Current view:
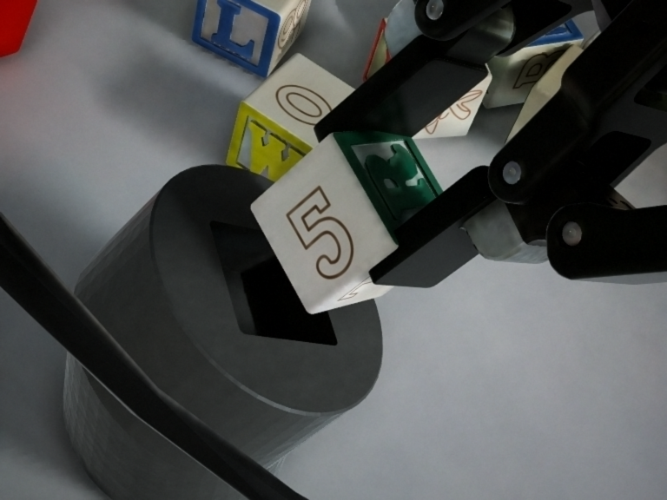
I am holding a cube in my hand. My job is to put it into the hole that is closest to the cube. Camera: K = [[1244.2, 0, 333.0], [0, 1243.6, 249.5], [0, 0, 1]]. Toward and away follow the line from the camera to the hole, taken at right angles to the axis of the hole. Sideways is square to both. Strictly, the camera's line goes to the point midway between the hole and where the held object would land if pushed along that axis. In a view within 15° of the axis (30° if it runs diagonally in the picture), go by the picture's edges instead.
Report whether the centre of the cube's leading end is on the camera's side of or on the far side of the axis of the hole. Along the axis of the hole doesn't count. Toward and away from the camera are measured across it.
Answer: Far side

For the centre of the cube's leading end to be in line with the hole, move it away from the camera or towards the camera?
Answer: Towards

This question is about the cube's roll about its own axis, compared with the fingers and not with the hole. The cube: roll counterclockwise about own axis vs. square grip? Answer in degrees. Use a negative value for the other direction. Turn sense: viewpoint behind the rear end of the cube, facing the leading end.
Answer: 13

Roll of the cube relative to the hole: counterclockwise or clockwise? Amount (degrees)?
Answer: Counterclockwise, 18 deg

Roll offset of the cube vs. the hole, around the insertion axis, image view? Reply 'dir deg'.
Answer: ccw 18

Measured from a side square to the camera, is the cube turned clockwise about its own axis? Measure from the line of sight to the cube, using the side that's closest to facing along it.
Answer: Yes

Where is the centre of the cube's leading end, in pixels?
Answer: (316,252)

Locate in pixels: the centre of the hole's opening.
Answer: (274,283)

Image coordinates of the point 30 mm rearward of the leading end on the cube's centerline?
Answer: (400,185)

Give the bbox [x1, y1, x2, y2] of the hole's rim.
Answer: [208, 219, 339, 346]

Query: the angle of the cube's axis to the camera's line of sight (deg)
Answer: 54 deg

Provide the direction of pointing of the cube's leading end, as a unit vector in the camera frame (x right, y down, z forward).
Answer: [-0.64, 0.51, 0.57]

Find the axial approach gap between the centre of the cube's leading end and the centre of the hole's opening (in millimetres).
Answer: 13.3 mm

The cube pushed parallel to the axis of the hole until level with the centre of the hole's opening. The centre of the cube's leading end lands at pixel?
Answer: (282,280)

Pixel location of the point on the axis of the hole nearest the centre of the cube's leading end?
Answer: (308,255)
